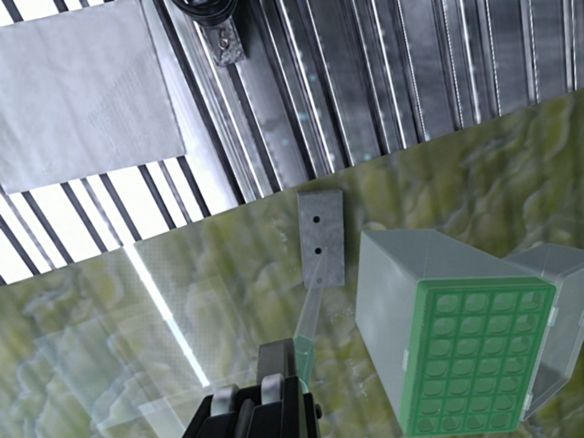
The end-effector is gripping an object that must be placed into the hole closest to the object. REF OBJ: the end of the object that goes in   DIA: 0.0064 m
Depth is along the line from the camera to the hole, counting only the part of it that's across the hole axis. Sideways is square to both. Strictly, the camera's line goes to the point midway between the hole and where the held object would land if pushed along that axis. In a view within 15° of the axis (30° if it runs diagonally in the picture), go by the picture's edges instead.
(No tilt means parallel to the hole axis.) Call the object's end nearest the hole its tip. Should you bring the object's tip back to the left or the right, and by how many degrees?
The left, 16°
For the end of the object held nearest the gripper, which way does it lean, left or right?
left
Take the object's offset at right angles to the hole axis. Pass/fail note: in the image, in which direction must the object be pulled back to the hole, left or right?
Left
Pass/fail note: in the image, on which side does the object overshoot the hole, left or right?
Right
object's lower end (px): x=326, y=247
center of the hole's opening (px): x=318, y=251
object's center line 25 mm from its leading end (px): x=323, y=259
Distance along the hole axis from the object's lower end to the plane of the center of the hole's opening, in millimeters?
Can't tell exactly from this far: roughly 0 to 7 mm. A closer look would settle it.
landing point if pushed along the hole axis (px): x=326, y=247
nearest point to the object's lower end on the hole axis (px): x=318, y=251
